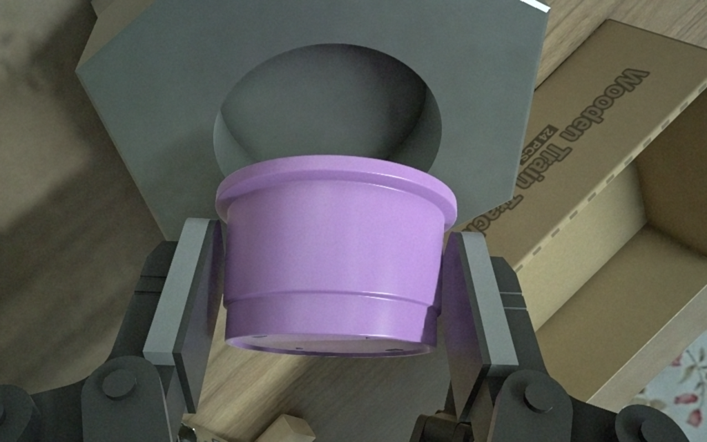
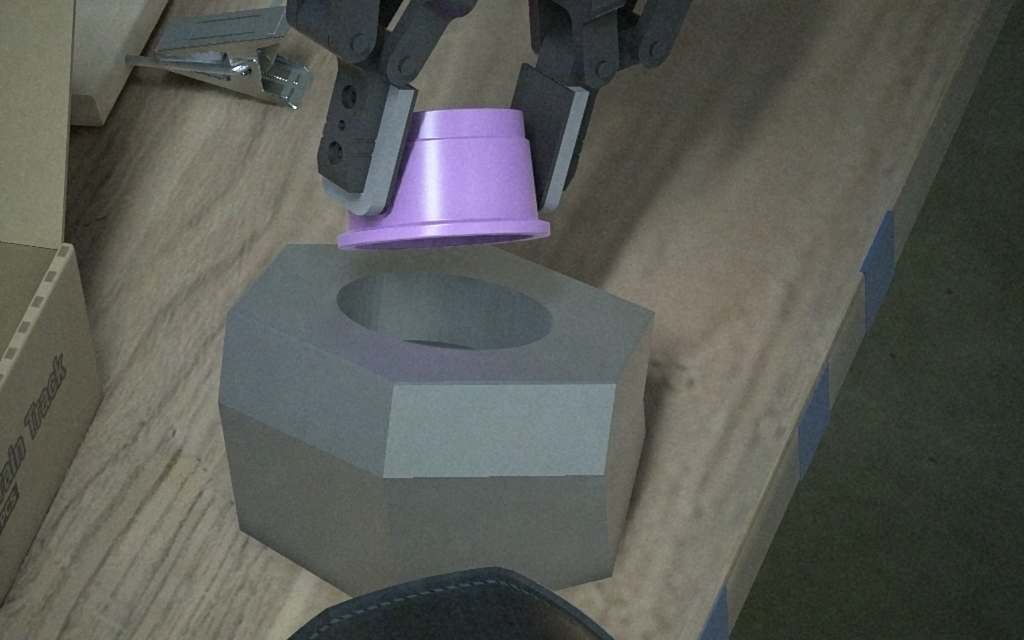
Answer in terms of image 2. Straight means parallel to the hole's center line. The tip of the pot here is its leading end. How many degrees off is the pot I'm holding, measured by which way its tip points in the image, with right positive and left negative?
11°
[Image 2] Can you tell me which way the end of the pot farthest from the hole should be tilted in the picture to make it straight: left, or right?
Right
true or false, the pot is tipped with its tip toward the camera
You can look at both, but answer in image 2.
true
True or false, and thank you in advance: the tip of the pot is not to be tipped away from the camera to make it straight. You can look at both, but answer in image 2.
False
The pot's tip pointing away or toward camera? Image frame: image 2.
toward
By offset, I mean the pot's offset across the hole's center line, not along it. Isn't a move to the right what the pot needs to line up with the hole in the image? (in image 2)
Yes
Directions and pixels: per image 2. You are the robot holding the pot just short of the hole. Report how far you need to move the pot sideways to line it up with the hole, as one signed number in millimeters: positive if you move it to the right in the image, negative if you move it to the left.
+2.5 mm
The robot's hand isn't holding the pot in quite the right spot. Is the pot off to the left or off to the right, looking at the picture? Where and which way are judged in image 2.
It's off to the left.
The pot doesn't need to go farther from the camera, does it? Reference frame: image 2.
No, it doesn't.
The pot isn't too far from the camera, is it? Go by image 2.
Yes, it is.
